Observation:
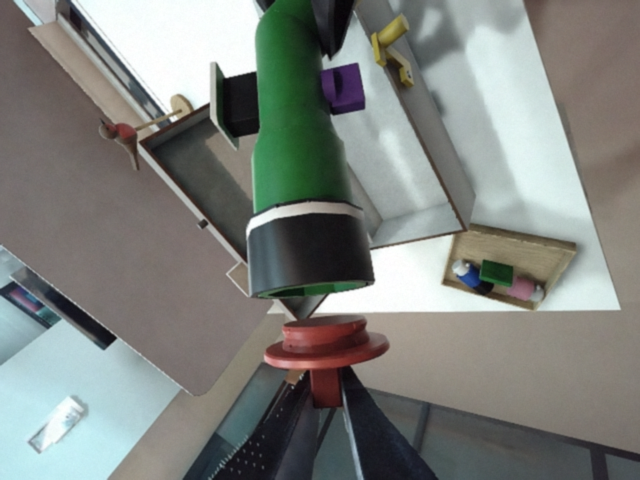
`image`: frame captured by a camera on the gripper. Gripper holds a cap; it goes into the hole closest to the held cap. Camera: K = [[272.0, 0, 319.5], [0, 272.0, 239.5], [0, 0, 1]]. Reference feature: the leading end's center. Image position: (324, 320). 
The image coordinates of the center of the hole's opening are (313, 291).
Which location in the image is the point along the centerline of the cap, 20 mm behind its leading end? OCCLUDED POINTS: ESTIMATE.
(328, 364)
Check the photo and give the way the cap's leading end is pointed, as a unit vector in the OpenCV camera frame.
[-0.10, -0.98, 0.17]
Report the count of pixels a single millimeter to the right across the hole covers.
2.0
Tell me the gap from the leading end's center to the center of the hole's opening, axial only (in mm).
14.4
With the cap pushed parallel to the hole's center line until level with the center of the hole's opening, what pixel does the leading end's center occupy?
(320, 290)
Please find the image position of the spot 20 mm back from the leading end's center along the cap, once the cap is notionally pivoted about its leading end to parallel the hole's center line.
(329, 365)
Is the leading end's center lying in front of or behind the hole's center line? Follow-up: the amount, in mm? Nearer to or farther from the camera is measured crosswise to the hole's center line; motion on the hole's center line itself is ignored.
Can't tell exactly from this view: probably between 13.0 mm in front and 8.0 mm behind. I'd look again from closer, or from another side.
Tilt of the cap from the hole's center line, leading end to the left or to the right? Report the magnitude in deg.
1° right
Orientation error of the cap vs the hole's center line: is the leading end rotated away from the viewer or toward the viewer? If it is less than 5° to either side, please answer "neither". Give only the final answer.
Toward
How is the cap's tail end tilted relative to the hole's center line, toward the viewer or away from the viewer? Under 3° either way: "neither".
Away
